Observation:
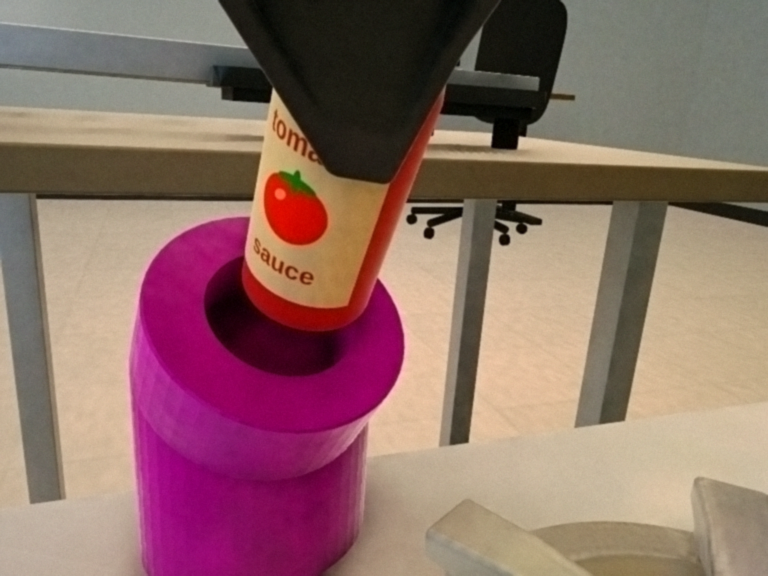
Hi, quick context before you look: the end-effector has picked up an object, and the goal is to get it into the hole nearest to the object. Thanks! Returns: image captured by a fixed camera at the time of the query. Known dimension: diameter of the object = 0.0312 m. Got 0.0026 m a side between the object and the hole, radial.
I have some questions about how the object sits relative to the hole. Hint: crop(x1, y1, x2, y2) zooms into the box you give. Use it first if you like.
crop(130, 130, 490, 490)
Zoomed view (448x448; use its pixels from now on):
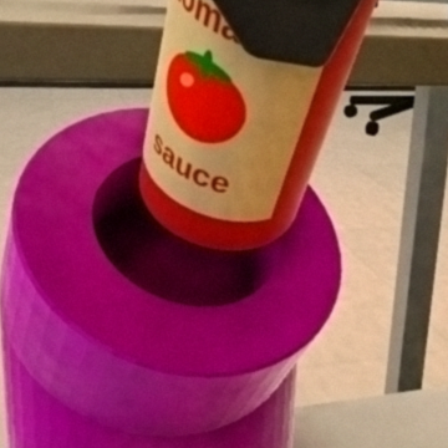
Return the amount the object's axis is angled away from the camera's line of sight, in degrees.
47.2
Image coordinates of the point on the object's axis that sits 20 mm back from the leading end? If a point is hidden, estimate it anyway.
(240, 115)
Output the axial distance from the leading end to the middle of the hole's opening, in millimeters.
2.3
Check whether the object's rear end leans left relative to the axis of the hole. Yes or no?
Yes
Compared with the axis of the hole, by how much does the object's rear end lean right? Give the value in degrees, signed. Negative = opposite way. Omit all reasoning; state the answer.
-7.0
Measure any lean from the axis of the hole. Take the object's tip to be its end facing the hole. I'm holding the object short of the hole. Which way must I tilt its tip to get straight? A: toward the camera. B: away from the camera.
B
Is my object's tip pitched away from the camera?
No.
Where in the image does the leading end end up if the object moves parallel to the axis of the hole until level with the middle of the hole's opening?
(215, 202)
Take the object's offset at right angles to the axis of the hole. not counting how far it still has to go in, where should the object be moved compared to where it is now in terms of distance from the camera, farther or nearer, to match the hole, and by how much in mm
nearer, 8.0 mm
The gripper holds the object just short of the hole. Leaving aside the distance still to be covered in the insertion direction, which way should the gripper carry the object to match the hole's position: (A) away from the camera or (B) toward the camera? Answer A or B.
B
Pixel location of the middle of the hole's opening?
(190, 224)
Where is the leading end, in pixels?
(218, 194)
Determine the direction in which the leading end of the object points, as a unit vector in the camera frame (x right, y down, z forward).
[-0.28, 0.71, 0.65]
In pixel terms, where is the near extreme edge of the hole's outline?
(156, 296)
